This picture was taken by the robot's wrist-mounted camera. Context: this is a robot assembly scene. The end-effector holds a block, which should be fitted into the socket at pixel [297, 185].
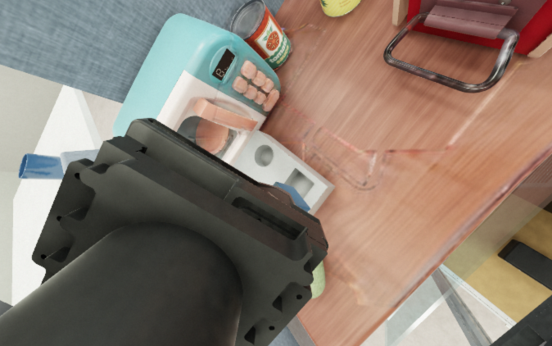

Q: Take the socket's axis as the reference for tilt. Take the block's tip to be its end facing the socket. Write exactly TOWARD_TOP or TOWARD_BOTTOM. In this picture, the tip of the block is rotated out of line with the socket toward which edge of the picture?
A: TOWARD_BOTTOM

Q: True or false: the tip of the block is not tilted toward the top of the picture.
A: True

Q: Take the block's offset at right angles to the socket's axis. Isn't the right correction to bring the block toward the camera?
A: No

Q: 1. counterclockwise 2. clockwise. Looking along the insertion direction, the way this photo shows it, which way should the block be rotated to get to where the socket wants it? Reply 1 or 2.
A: 1

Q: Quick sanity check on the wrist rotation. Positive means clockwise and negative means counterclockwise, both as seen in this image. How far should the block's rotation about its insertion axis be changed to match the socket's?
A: -5°

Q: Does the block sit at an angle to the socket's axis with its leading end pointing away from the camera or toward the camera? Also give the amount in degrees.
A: toward, 9°

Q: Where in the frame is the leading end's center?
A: (292, 207)

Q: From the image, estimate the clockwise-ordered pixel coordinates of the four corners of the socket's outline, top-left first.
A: (295, 167), (314, 183), (299, 204), (281, 187)

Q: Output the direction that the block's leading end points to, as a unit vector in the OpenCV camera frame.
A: [0.62, 0.31, 0.72]

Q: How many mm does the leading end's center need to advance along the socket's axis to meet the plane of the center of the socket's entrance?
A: Hard to tell from this far: probably 19 to 44 mm. A closer look would help.

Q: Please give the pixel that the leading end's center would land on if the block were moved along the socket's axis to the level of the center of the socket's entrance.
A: (304, 204)
